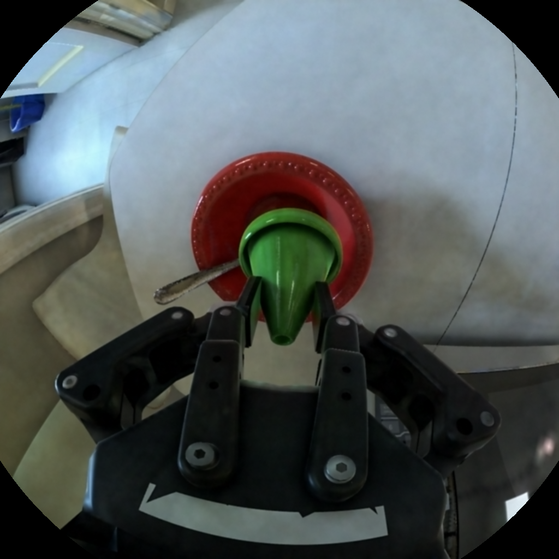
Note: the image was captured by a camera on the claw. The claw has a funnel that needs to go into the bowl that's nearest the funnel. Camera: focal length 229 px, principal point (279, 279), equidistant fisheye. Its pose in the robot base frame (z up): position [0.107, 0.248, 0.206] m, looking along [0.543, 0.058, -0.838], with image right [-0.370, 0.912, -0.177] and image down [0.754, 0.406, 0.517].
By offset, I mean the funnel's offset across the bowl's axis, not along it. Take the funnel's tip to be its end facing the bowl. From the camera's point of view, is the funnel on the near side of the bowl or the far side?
The near side.

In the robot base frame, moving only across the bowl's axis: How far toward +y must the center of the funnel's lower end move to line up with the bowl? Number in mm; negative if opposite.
-9.6

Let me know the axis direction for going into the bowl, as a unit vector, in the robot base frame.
[0.00, 0.00, -1.00]

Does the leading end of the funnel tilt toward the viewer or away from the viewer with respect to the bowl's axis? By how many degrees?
10 deg toward

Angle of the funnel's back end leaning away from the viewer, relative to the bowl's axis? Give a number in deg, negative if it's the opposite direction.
10

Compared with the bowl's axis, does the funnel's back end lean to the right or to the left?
Right

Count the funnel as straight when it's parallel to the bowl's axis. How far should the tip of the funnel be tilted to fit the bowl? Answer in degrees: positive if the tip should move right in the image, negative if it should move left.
+9°

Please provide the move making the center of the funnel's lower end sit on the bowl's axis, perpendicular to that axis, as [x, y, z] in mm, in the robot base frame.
[13.5, -9.6, 0.0]

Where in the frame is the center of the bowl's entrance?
(274, 255)

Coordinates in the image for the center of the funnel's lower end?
(291, 252)

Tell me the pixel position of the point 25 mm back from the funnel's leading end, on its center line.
(289, 277)

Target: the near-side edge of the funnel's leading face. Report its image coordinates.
(310, 210)

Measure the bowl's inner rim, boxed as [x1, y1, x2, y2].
[197, 165, 362, 321]

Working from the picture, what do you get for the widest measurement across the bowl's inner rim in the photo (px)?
168

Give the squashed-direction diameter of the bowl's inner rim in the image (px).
152

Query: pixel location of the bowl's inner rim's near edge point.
(306, 171)

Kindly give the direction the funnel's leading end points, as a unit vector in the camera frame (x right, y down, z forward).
[0.09, -0.70, 0.71]

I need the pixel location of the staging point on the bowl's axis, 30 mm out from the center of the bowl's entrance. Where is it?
(265, 274)

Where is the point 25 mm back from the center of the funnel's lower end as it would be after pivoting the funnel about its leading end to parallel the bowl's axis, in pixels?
(285, 269)

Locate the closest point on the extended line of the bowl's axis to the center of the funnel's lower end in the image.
(271, 262)

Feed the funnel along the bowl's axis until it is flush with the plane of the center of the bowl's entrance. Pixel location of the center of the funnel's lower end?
(293, 245)
